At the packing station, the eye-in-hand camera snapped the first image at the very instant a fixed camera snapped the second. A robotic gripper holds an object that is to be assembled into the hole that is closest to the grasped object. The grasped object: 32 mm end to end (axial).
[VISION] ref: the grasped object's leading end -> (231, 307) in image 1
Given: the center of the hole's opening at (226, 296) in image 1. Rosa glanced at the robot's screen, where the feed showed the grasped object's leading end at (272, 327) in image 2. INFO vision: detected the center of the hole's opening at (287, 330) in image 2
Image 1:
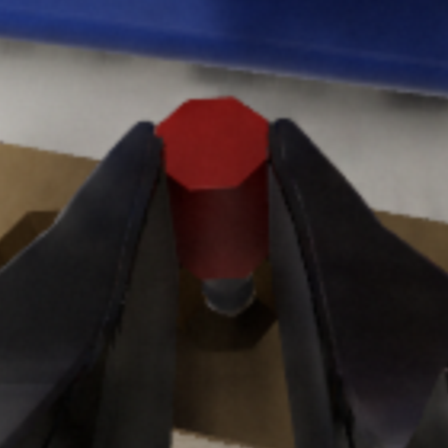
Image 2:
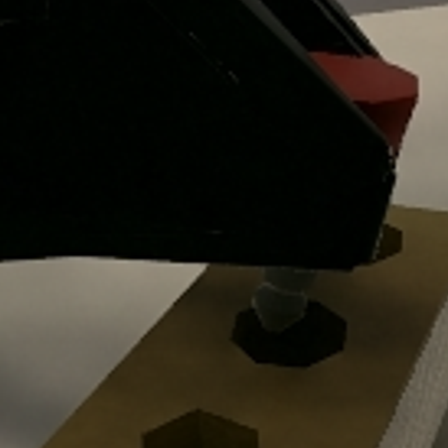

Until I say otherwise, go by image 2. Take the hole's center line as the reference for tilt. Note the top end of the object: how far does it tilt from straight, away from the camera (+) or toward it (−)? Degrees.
-2°
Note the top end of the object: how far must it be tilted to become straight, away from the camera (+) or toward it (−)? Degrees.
2°
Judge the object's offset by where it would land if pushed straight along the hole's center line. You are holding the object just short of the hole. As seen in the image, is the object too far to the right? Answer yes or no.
No
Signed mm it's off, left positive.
1.8 mm
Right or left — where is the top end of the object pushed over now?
It is pushed over to the right.
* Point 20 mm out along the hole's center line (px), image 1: (215, 234)
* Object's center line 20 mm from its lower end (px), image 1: (219, 207)
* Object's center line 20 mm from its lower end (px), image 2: (315, 184)
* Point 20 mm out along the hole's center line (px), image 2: (285, 184)
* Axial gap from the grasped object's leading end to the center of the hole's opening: 0.8 mm
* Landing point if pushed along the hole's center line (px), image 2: (272, 332)
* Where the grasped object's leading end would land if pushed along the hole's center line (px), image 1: (231, 310)
